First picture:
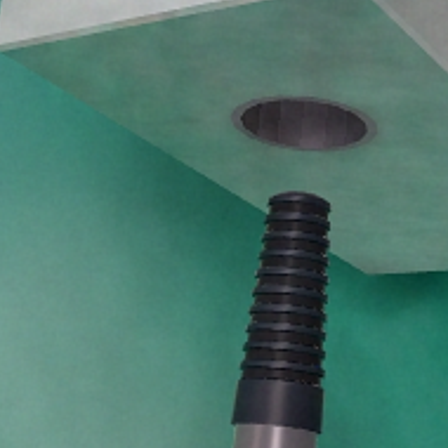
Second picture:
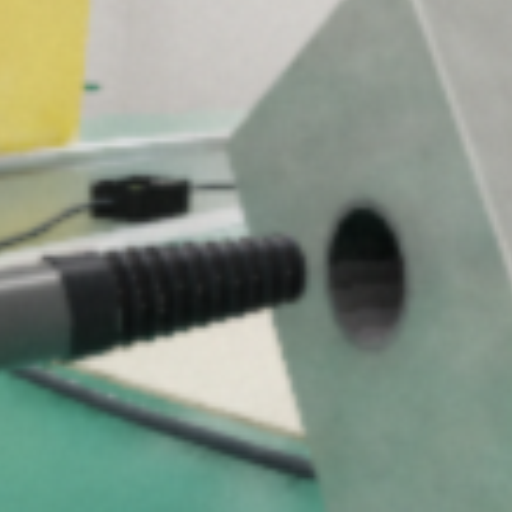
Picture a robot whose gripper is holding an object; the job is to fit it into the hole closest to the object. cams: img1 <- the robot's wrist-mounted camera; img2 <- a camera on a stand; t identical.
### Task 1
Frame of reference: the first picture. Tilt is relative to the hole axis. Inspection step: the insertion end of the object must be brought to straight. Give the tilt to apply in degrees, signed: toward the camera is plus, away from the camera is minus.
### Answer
-5°

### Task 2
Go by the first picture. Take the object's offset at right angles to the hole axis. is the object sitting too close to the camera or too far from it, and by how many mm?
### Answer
too close to the camera, 2 mm

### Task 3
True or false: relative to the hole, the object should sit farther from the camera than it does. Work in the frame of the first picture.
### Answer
True

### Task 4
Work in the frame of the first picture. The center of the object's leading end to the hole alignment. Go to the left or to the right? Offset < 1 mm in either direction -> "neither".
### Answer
neither

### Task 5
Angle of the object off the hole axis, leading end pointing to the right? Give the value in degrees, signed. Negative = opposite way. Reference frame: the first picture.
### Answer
0

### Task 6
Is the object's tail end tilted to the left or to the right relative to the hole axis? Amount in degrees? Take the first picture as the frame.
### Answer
0°
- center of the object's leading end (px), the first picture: (300, 196)
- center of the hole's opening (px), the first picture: (303, 125)
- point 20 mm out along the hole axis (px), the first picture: (288, 266)
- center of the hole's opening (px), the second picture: (364, 275)
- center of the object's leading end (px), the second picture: (294, 266)
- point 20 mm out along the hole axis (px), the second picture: (226, 288)
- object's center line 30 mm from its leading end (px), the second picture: (62, 308)
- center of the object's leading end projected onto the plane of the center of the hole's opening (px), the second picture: (367, 260)
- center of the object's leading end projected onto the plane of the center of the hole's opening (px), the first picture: (308, 120)
